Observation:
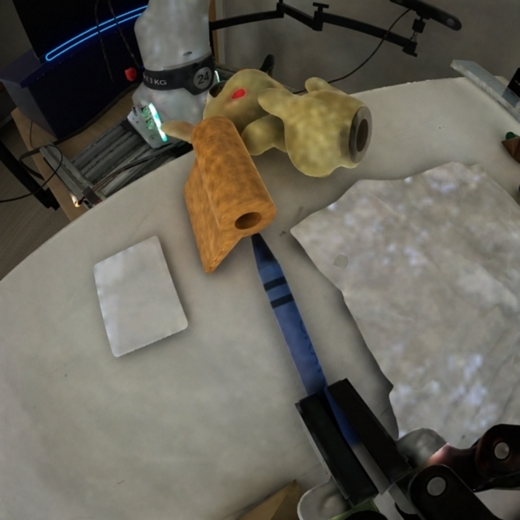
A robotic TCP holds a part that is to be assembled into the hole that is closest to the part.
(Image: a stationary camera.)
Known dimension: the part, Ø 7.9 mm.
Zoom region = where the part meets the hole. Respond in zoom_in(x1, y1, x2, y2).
zoom_in(190, 160, 340, 310)
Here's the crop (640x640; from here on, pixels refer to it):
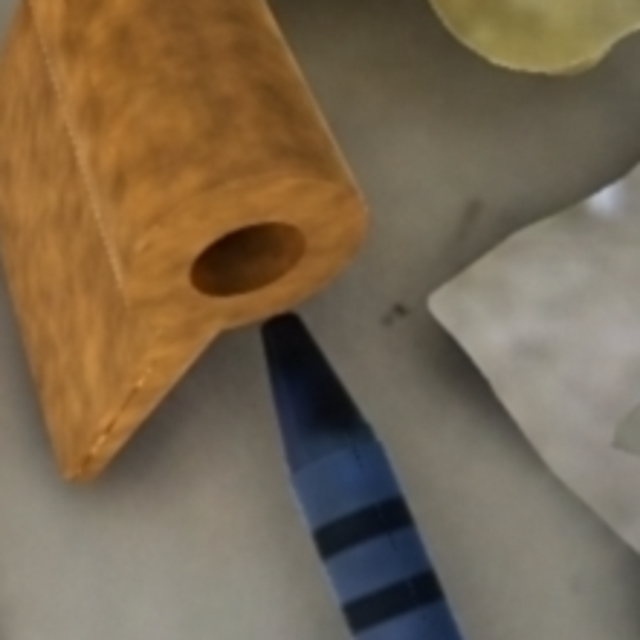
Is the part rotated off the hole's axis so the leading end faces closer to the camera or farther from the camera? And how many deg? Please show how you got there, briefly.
If it were straight, the part would be seen about 62° from end-on
It's seen about 73° from end-on
Its rear end leans 73 - 62 = 11° farther from the camera, so its leading end points closer to the camera
So: Closer, 11°
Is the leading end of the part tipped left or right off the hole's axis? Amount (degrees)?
0°
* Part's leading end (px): (277, 319)
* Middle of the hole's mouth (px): (248, 260)
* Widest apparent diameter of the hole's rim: 123 px
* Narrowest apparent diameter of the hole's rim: 63 px
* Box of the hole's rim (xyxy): [189, 222, 306, 296]
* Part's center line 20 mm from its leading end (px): (371, 550)
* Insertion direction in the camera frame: [-0.34, -0.86, 0.38]
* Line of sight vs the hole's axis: 59°
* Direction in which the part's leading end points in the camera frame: [-0.37, -0.91, 0.20]
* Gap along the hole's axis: 6.3 mm
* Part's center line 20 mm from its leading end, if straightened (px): (368, 543)
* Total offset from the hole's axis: 0.5 mm
